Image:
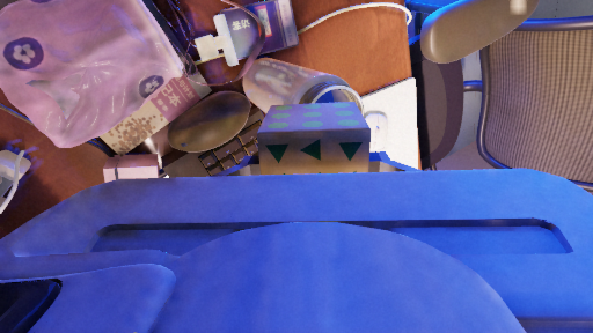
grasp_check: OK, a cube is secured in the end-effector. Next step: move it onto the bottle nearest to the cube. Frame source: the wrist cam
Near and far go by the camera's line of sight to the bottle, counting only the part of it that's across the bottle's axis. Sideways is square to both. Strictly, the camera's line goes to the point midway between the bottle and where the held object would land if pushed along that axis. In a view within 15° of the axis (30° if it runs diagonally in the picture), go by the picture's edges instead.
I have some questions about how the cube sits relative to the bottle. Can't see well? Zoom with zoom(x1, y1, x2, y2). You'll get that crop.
zoom(190, 70, 400, 280)
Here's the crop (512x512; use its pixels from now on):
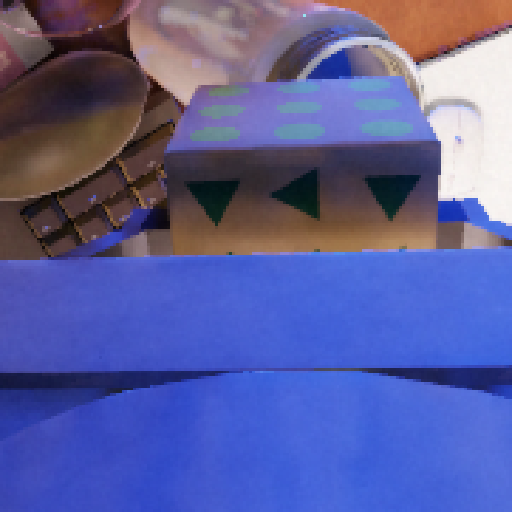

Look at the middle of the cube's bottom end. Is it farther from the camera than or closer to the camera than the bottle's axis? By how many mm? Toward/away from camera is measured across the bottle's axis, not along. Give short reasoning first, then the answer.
Leading end at (301, 176), bottle at (357, 121)
Gap along the axis ≈ 22.1 mm
Pushed straight on, it lands at (272, 153)
Its miss has a component of 54.3 px closer to the camera
Scale that way ≈ 2.6 px/mm
Offset = 54.3 / 2.6 = 20.9 mm
Final answer: 20.9 mm closer

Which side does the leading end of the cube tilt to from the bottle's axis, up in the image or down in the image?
up

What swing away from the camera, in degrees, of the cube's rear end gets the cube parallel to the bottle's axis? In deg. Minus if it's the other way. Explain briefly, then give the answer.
Leading end at (301, 176)
30 mm back along its center line: (302, 219)
If it were straight, that would be at (351, 216)
The difference has a component of 32.4 px closer to the camera
At about 3.15 px/mm, that's 32.4 / 3.15 = 10.3 mm
Its rear end leans asin(10.3 / 30) = 20° that way, so its leading end points farther from the camera
Final answer: 20

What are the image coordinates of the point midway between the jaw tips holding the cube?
(303, 228)

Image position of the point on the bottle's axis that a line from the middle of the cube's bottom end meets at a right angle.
(393, 141)
